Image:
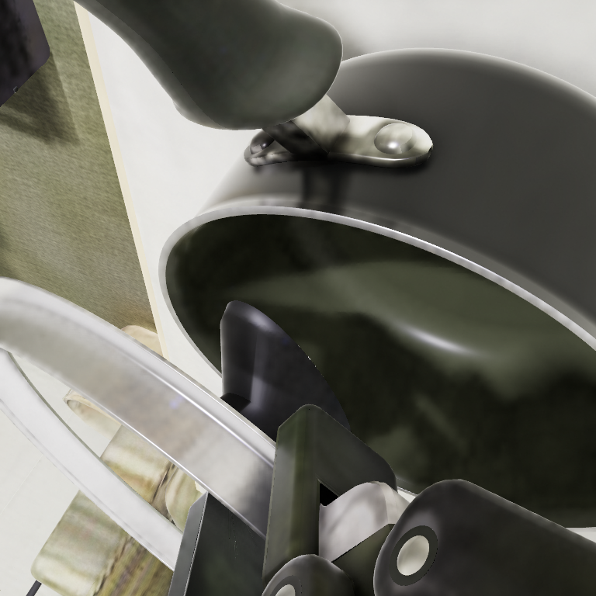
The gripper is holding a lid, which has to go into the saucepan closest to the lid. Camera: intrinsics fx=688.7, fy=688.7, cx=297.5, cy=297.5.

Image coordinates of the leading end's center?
(294, 377)
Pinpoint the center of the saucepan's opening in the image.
(385, 397)
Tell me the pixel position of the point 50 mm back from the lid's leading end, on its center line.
(181, 520)
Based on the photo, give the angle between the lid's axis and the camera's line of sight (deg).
67.2°
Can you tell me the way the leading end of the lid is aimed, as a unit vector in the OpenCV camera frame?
[0.57, -0.67, 0.47]
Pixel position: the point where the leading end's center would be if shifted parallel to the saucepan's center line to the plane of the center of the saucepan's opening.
(303, 362)
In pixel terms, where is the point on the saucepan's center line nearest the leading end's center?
(377, 413)
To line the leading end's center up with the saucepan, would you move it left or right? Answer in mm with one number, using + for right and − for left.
25
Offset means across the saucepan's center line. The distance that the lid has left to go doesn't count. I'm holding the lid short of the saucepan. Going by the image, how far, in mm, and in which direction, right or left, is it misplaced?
25 mm, left
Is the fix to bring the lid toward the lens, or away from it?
Toward the lens, 5 mm.
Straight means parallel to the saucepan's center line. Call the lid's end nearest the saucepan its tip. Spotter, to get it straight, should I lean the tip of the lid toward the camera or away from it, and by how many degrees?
Toward the camera, 2.2°
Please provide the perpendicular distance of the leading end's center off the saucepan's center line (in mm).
26 mm
